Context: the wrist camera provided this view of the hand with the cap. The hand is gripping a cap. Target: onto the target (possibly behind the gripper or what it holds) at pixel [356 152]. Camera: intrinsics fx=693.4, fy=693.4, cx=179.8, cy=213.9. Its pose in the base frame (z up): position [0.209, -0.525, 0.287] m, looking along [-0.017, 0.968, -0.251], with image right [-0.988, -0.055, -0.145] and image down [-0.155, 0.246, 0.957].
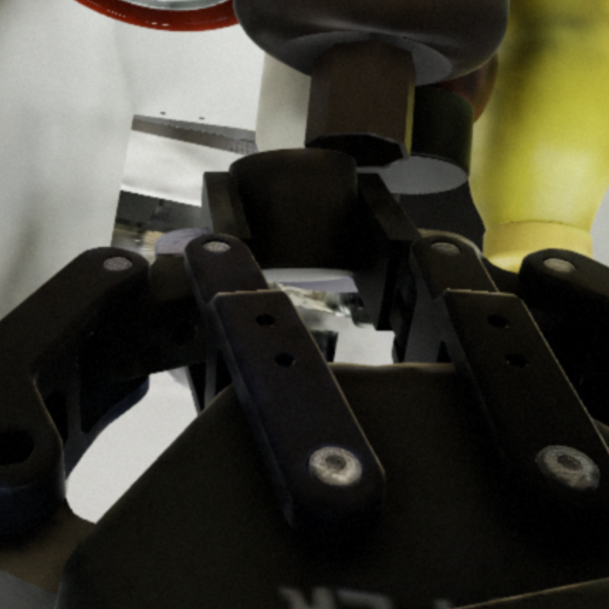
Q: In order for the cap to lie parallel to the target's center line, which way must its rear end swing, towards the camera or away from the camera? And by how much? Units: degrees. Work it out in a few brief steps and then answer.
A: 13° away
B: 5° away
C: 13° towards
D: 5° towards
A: If it were straight, the cap would be seen about 70° from end-on
It's seen about 75° from end-on
Its rear end leans 75 - 70 = 5° away from the camera, so its leading end points towards the camera
Answer: D
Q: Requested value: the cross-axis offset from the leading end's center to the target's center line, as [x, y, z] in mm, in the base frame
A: [-15.1, -0.8, 0.0]
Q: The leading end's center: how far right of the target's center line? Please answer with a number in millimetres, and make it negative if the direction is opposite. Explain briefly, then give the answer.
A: Leading end at (291, 165), target at (356, 152)
Gap along the axis ≈ 5.8 mm
Pushed straight on, it lands at (293, 143)
Its miss has a component of 63.0 px left
Scale that way ≈ 4.22 px/mm
Offset = 63.0 / 4.22 = 14.9 mm
Answer: -14.9
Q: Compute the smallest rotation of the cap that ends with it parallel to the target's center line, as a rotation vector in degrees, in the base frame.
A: [3, 8, 0]
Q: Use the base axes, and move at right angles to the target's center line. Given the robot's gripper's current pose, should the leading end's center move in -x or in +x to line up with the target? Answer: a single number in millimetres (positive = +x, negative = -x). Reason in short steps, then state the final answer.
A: Move right ≈ 14.9 mm, along [-0.98, -0.22, 0.00]
Move away from the camera ≈ 2.5 mm, along [-0.22, 0.98, 0.00]
x: 14.9 × -0.98 + 2.5 × -0.22 = -15.2 mm
Answer: -15.2
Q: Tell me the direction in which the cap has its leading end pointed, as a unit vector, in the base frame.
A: [0.14, -0.05, -0.99]
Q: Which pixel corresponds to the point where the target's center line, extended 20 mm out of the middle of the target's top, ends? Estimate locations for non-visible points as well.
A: (349, 231)
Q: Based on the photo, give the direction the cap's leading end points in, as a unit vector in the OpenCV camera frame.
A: [0.01, -0.98, 0.20]
